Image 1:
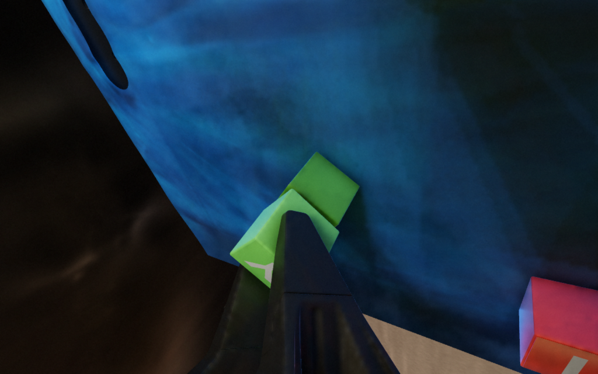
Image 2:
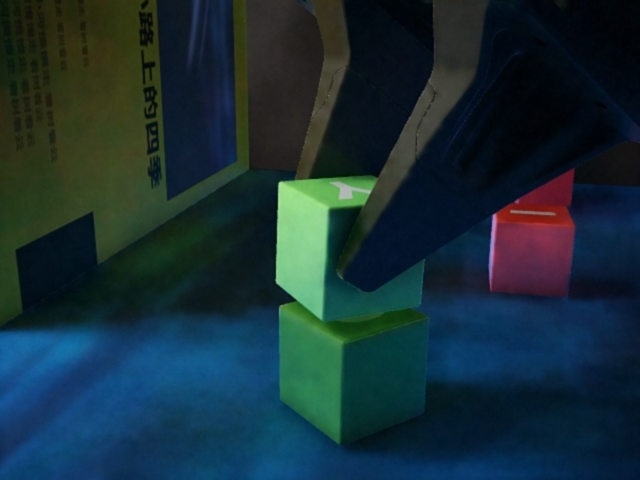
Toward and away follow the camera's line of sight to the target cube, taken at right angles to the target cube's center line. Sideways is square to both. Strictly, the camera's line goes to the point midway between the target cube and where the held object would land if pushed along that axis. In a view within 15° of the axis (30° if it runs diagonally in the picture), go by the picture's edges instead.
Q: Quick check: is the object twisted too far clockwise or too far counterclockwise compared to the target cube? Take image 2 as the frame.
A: clockwise
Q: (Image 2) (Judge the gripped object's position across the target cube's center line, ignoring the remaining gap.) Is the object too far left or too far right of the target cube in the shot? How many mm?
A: Left, 2.1 mm
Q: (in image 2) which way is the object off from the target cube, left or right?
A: left
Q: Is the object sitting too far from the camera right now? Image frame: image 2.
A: Yes
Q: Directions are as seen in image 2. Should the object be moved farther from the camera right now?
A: No
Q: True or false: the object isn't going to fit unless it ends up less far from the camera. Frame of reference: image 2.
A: True
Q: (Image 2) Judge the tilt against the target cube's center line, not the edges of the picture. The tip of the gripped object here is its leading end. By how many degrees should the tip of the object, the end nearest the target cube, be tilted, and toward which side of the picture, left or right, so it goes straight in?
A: 2° to the right
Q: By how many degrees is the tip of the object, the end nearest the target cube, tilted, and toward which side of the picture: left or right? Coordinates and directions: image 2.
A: 2° to the left
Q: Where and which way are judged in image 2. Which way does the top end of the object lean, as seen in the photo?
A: Right
